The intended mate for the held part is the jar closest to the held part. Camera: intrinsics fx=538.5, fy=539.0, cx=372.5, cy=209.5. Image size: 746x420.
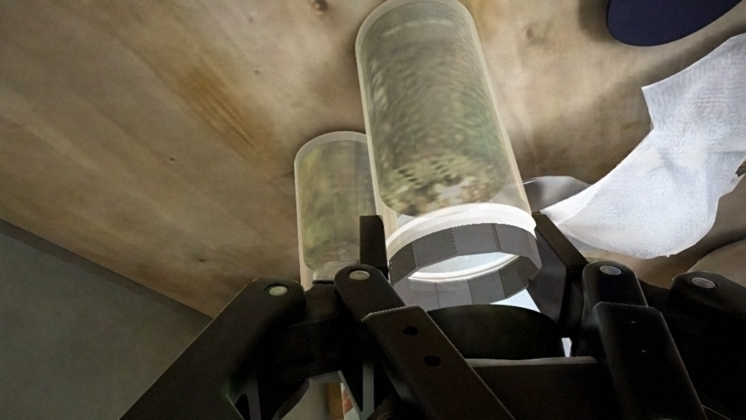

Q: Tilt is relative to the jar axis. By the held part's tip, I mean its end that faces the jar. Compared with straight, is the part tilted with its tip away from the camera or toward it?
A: It's tilted with its tip away from the camera.
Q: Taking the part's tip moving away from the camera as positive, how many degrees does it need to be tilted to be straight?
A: -5°
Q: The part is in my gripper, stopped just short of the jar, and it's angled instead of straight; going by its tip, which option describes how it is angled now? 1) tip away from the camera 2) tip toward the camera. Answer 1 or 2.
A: 1
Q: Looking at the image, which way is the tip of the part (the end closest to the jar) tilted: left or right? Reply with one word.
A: right
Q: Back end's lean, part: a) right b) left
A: b
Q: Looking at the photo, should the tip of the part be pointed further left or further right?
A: It should be pointed further left.
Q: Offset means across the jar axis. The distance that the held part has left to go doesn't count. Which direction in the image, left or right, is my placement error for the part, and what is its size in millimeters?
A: Left, 3.8 mm
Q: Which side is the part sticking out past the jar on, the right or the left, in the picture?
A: left
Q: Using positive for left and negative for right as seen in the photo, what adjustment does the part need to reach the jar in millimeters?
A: -3.8 mm
